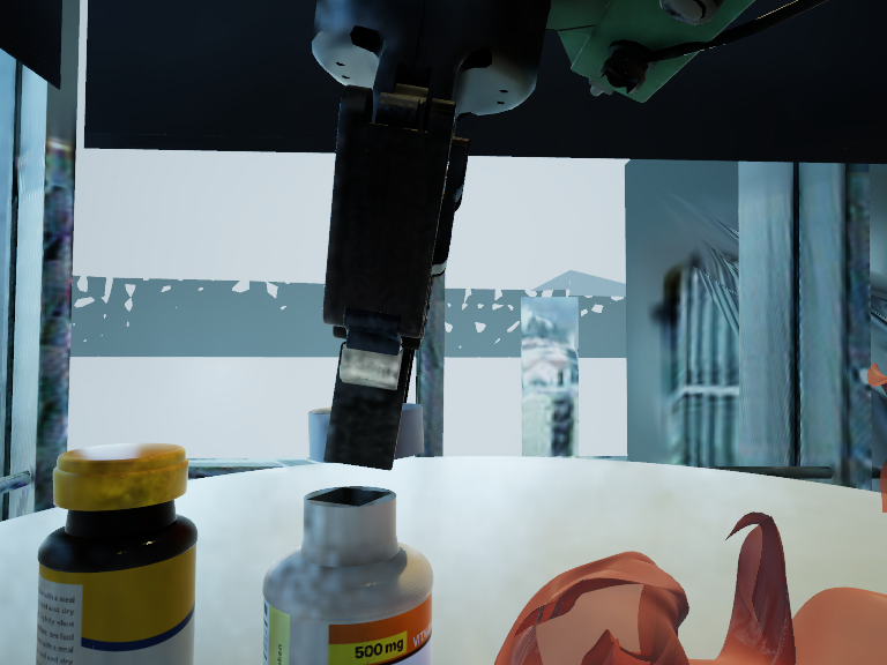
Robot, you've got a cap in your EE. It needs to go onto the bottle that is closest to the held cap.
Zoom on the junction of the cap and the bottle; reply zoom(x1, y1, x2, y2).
zoom(290, 360, 490, 560)
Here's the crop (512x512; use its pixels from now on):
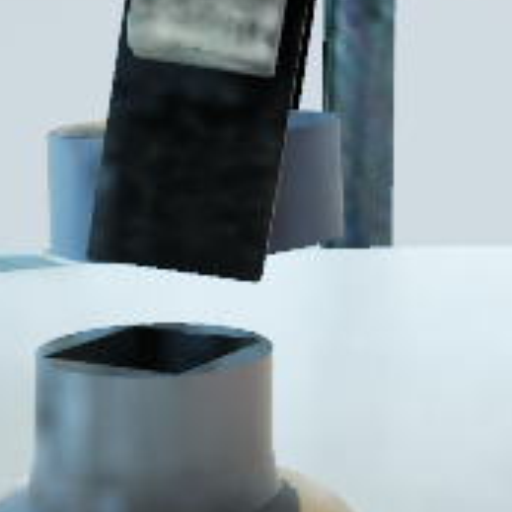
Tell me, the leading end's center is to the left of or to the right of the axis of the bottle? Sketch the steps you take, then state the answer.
Leading end at (198, 237), bottle at (155, 348)
Gap along the axis ≈ 13.6 mm
Pushed straight on, it lands at (198, 338)
Its miss has a component of 43.2 px to the right
Scale that way ≈ 7.58 px/mm
Offset = 43.2 / 7.58 = 5.7 mm
So: Right
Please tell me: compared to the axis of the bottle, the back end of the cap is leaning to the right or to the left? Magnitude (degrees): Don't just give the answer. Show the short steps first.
Leading end at (198, 237)
10 mm back along its center line: (195, 163)
If it were straight, that would be at (199, 163)
The difference has a component of 3.7 px to the left
At about 7.43 px/mm, that's 3.7 / 7.43 = 0.5 mm
Its back end leans asin(0.5 / 10) = 3° that way, so its leading end points to the right
So: 3 deg left
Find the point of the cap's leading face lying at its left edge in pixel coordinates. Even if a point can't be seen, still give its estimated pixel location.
(50, 247)
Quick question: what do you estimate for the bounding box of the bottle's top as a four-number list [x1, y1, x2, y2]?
[34, 322, 273, 377]
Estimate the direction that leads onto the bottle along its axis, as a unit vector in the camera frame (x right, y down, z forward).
[0.00, 1.00, -0.04]
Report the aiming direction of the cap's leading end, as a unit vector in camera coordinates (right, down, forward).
[0.05, 1.00, -0.04]
